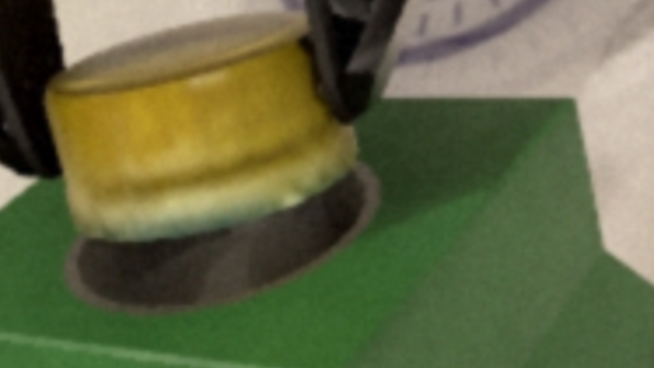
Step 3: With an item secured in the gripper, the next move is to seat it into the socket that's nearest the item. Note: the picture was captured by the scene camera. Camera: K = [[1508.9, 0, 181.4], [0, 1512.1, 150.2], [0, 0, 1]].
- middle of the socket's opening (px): [219, 224]
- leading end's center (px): [215, 185]
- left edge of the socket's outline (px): [76, 268]
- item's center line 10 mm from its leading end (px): [190, 87]
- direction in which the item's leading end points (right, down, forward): [0.24, 0.94, 0.24]
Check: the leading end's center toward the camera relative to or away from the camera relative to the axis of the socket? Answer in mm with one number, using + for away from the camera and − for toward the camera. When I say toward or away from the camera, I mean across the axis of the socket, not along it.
1.6
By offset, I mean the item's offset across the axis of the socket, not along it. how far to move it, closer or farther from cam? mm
closer, 1.6 mm
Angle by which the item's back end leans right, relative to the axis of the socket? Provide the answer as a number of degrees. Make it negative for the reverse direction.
3
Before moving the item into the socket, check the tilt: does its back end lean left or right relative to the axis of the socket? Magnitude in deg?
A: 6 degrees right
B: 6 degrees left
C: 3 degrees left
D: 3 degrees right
D
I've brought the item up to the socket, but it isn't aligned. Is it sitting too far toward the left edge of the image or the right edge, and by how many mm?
The right edge, 0.7 mm
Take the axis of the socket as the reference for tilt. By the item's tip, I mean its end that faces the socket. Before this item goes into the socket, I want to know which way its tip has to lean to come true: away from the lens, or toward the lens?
Away from the lens
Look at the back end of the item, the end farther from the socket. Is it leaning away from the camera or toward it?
Away
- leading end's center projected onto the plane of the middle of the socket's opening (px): [224, 215]
